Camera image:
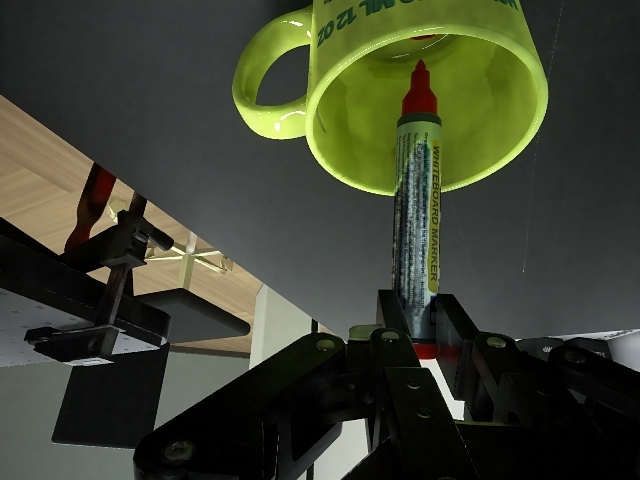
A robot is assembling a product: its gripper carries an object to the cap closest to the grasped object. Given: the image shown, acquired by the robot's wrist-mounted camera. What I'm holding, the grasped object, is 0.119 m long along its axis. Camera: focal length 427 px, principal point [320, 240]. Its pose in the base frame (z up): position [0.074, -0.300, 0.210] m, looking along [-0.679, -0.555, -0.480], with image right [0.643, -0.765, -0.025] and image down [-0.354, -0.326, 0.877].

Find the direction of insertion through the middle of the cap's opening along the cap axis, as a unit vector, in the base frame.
[0.39, 0.34, -0.86]
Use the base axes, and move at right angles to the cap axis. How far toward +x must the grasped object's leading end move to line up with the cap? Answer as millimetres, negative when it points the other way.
-2
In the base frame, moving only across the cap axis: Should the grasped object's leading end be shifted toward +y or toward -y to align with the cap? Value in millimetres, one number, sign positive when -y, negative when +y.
+3
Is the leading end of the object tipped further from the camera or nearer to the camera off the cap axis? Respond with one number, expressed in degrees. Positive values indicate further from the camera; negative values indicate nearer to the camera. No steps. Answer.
+11
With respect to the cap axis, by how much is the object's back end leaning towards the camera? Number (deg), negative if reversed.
+11
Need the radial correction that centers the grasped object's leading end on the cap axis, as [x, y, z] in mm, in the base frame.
[-2.5, -3.3, -2.4]
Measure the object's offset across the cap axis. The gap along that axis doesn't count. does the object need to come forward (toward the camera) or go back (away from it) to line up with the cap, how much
back, 5 mm
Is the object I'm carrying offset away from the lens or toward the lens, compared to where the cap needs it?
It's offset toward the lens.
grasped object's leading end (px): [420, 59]
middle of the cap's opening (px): [421, 31]
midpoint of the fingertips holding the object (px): [412, 316]
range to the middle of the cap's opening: 20.5 cm
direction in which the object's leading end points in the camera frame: [0.06, -0.99, 0.14]
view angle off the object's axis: 59 degrees
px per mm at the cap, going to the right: 2.4
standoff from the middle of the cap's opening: 14 mm
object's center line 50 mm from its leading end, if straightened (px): [417, 181]
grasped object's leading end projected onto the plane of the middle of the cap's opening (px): [421, 26]
